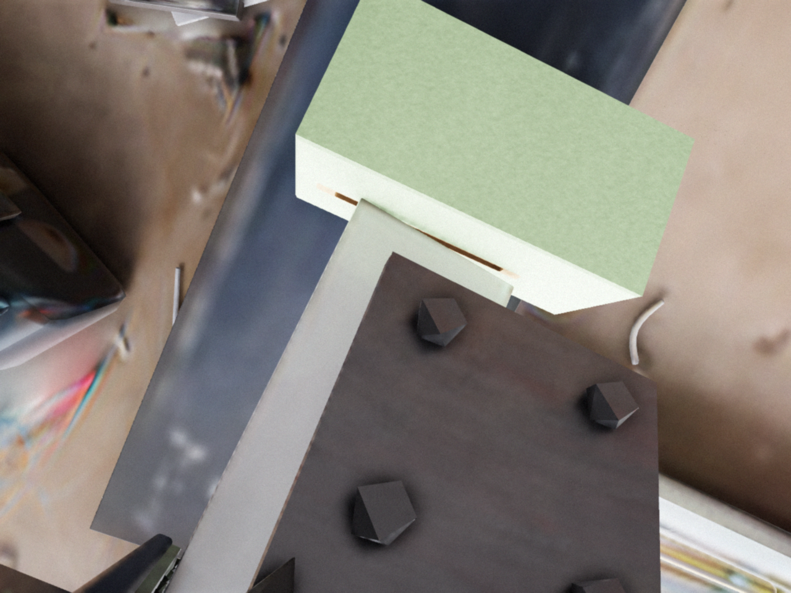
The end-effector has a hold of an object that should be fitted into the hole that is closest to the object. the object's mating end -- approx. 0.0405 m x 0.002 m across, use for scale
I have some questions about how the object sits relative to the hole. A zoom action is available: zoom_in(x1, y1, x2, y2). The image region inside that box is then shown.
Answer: zoom_in(320, 70, 680, 430)
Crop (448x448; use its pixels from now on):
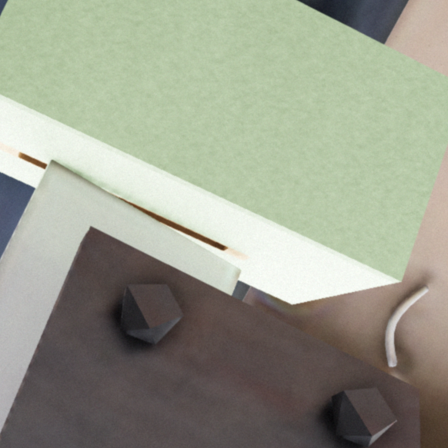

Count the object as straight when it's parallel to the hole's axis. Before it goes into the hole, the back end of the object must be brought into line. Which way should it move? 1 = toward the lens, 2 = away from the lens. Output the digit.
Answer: 2

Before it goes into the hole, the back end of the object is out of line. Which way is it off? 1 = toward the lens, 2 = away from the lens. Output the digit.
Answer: 1

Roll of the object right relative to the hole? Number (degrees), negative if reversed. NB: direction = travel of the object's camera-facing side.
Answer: 6

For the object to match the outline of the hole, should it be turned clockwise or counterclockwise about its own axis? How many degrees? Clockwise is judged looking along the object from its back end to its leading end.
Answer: 6° counterclockwise

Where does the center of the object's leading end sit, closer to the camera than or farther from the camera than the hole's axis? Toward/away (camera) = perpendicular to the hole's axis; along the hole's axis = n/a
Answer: Closer

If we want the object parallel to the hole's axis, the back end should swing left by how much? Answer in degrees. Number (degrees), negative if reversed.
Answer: -1

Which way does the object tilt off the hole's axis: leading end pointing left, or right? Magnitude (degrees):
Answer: 1° right

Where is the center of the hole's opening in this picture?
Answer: (124, 202)

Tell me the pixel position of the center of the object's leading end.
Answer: (149, 213)

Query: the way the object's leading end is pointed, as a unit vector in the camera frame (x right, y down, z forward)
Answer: [0.40, -0.89, 0.23]

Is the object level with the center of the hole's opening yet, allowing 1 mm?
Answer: Yes

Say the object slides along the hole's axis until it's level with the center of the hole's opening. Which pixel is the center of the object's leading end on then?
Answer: (151, 209)
